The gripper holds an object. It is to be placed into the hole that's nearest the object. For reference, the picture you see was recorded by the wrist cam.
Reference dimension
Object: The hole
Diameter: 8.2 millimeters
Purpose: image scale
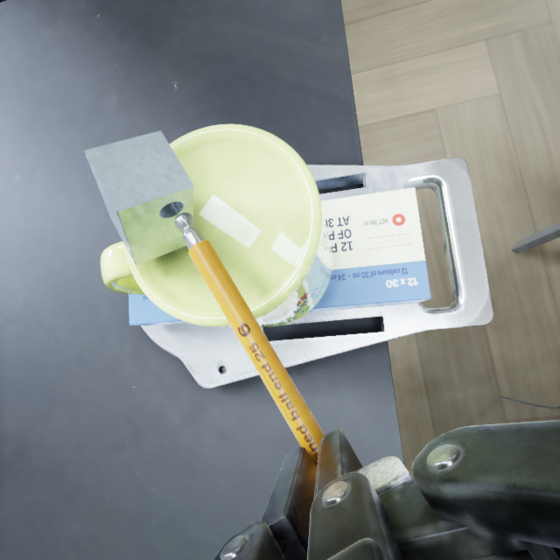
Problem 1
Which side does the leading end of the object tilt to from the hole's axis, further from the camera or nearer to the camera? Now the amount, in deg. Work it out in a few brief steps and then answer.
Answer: If it were straight, the object would be seen about 61° from end-on
It's seen about 66° from end-on
Its back end leans 66 - 61 = 5° further from the camera, so its leading end points nearer to the camera
Answer: nearer, 5°
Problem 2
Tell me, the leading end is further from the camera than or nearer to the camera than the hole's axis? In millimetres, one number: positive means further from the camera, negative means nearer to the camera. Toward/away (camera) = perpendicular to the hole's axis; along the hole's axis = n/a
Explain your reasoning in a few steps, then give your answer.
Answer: Leading end at (180, 216), hole at (171, 210)
Gap along the axis ≈ 3.4 mm
Pushed straight in, it lands at (176, 208)
Its miss has a component of 0.4 px further from the camera
Scale that way ≈ 1.65 px/mm
Offset = 0.4 / 1.65 = 0.2 mm
Answer: 0.2
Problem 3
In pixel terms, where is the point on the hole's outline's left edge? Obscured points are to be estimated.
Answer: (160, 215)
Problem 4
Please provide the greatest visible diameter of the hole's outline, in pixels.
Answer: 26 px
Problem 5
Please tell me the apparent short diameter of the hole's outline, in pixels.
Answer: 13 px
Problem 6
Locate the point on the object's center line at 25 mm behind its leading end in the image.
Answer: (219, 282)
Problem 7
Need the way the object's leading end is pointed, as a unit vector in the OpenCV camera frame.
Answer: [-0.52, -0.85, 0.13]
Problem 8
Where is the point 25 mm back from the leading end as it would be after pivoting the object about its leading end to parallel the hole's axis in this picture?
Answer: (218, 280)
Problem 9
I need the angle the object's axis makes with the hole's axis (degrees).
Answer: 5°
